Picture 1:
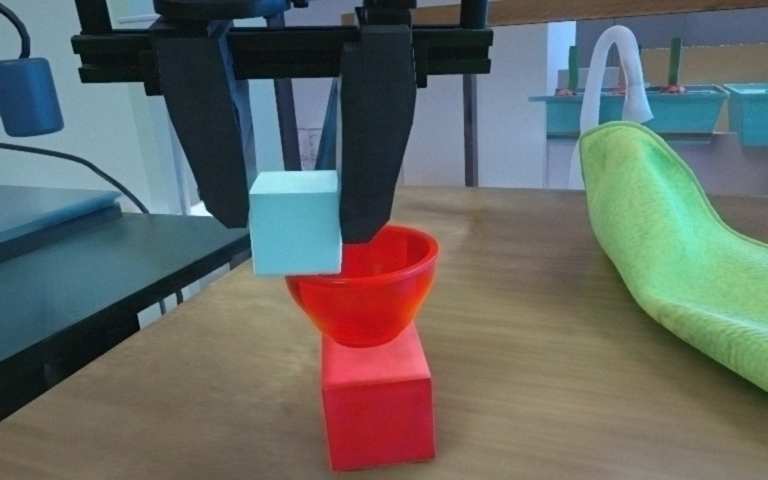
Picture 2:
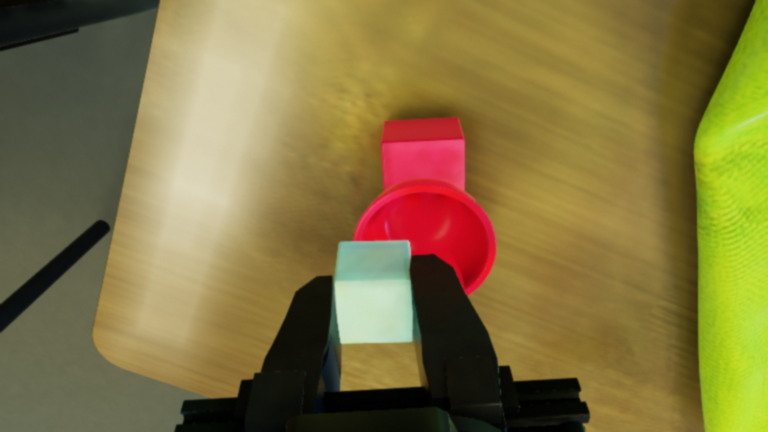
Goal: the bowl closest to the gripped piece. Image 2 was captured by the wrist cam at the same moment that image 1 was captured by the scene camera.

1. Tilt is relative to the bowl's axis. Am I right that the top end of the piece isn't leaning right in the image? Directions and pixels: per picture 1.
No

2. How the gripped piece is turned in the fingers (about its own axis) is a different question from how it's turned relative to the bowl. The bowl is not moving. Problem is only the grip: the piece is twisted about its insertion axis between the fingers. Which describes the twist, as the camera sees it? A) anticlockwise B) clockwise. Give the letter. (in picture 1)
B

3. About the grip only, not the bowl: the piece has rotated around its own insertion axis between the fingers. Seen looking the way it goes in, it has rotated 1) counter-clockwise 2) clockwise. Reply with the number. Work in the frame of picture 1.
2

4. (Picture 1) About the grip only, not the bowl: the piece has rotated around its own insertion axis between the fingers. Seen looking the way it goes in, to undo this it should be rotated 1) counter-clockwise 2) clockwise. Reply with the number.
1

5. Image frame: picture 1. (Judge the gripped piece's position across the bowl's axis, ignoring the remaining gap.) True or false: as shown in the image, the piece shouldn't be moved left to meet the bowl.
True

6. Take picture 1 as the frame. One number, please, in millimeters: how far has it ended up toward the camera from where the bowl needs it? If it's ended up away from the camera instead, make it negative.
+5.8 mm

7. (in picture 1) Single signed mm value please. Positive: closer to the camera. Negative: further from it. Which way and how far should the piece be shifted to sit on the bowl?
-5.8
